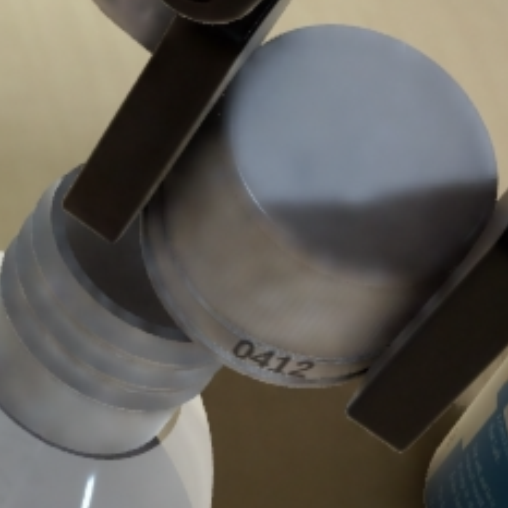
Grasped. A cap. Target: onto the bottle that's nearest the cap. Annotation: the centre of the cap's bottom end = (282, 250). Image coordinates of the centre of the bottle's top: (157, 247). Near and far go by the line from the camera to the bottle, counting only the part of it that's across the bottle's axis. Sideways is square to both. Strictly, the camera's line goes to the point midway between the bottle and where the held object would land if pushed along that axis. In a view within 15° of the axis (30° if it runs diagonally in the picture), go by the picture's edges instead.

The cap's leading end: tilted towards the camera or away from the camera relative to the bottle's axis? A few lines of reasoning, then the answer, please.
If it were straight, the cap would be seen about 50° from end-on
It's seen about 34° from end-on
Its top leans 50 - 34 = 16° towards the camera, so its leading end points away from the camera
Answer: away

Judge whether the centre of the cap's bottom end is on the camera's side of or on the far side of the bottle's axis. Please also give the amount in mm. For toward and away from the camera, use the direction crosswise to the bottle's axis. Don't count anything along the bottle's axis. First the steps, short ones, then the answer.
Leading end at (282, 250), bottle at (157, 247)
Gap along the axis ≈ 4.9 mm
Pushed straight on, it lands at (261, 277)
Its miss has a component of 38.8 px away from the camera
Scale that way ≈ 6.12 px/mm
Offset = 38.8 / 6.12 = 6.3 mm
Answer: far side, 6.3 mm

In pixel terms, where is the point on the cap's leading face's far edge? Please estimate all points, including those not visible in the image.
(354, 152)

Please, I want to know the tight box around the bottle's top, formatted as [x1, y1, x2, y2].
[50, 155, 260, 342]

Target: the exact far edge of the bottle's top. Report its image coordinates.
(204, 187)

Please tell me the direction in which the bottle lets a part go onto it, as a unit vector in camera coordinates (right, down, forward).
[-0.40, 0.61, 0.68]

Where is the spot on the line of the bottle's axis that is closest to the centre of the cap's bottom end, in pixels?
(177, 219)
